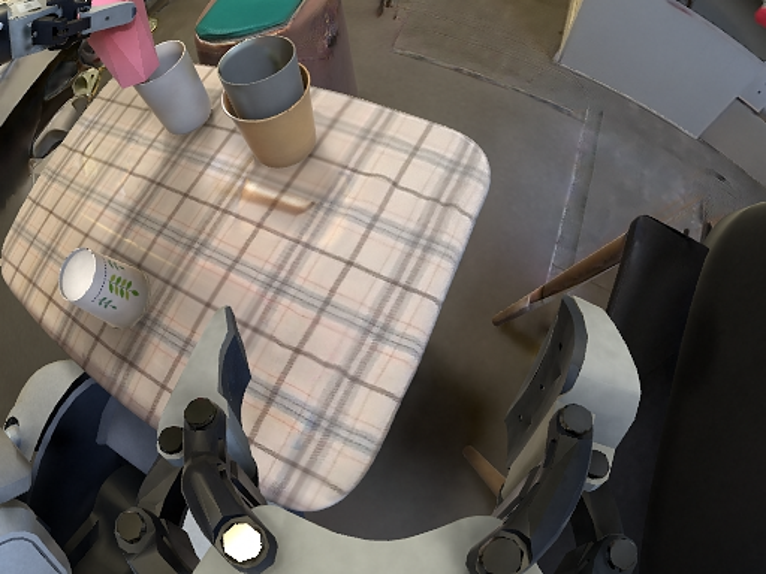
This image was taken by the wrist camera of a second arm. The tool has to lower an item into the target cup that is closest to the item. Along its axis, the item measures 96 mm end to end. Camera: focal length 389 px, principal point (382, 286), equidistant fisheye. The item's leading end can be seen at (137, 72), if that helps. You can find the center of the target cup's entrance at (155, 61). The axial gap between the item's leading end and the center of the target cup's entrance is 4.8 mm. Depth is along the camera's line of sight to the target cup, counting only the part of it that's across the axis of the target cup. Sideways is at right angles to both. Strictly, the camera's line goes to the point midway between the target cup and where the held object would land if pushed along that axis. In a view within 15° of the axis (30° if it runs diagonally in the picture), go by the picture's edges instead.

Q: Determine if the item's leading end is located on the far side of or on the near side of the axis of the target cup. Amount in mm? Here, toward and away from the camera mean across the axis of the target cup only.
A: Can't tell exactly from this view: probably between 5.0 mm to the near side and 11.0 mm to the far side. I'd look again from closer, or from another side.

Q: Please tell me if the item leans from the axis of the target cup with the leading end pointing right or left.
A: Left

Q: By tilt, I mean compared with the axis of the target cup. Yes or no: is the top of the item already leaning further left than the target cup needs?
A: no

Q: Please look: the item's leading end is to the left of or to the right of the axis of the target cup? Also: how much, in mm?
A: Left, 23.4 mm

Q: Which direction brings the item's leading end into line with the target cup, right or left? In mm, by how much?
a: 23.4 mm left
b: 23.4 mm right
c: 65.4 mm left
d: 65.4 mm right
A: b
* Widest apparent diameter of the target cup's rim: 64 px
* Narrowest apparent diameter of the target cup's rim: 29 px
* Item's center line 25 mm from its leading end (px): (129, 55)
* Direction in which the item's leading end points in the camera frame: [-0.08, 0.36, 0.93]
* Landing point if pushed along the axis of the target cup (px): (139, 75)
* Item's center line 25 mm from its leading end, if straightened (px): (127, 56)
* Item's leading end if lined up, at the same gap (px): (154, 58)
